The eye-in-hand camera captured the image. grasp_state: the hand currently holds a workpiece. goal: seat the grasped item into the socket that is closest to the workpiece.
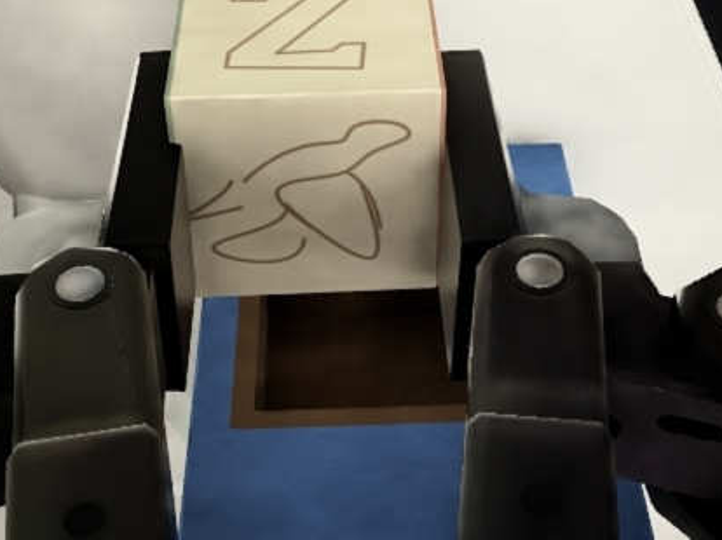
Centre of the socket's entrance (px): [377, 317]
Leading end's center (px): [315, 215]
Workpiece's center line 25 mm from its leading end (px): [307, 55]
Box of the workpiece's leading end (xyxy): [188, 143, 440, 299]
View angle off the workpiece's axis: 50°
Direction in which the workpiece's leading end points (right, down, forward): [-0.02, 0.81, 0.59]
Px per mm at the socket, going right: 6.5
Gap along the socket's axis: 32 mm
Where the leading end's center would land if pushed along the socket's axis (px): [320, 380]
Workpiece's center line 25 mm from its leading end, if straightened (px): [310, 58]
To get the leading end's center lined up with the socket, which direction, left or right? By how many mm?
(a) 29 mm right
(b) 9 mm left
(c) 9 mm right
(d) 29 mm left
c
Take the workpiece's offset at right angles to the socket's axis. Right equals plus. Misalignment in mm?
-9 mm
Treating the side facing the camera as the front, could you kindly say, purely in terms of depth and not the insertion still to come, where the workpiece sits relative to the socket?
In front of it
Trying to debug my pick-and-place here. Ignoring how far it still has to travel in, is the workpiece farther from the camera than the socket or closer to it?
Closer
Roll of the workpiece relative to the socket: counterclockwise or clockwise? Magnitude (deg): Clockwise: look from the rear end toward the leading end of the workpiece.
Counterclockwise, 1°
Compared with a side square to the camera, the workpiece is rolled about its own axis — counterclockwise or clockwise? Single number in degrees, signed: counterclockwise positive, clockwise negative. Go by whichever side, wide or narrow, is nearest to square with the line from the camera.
-1
